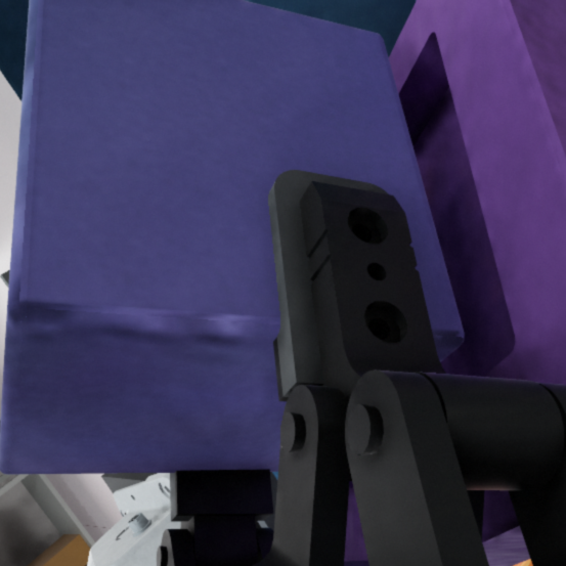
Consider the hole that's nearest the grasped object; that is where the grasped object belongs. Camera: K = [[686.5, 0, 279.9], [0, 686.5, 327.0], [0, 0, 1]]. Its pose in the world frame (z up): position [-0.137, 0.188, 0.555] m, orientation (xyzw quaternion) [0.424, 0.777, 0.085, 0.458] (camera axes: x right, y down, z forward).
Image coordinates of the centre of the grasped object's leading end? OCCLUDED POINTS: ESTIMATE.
(345, 270)
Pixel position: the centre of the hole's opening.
(388, 275)
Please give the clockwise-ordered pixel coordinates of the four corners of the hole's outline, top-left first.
(434, 27), (517, 347), (349, 490), (321, 239)
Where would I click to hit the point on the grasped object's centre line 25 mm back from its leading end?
(239, 258)
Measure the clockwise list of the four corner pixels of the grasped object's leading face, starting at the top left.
(387, 34), (474, 343), (308, 472), (273, 229)
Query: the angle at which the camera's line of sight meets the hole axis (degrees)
66
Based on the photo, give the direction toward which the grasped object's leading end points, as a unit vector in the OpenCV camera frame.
[0.93, 0.06, 0.37]
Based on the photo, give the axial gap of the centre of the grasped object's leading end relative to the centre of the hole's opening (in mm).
8.7
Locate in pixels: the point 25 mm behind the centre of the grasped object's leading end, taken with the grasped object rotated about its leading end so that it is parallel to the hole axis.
(236, 257)
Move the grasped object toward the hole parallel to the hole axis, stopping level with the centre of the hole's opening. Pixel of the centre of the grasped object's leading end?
(380, 274)
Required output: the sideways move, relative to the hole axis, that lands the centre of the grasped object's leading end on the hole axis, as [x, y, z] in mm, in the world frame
[-3.2, 2.4, 2.1]
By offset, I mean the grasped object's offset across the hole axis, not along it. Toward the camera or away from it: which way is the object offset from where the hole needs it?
Away
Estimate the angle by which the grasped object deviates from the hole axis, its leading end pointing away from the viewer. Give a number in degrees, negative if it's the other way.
+6
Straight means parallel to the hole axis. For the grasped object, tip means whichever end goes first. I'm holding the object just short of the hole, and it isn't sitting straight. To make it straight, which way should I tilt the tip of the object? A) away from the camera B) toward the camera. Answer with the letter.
B
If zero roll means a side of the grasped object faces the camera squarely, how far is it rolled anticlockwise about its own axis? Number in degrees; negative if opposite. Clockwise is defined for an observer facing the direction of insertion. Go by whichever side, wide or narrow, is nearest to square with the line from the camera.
+35
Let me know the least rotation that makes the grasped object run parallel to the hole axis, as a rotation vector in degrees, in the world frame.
[5, 3, 3]
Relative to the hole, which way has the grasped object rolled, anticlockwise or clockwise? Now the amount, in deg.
1° clockwise
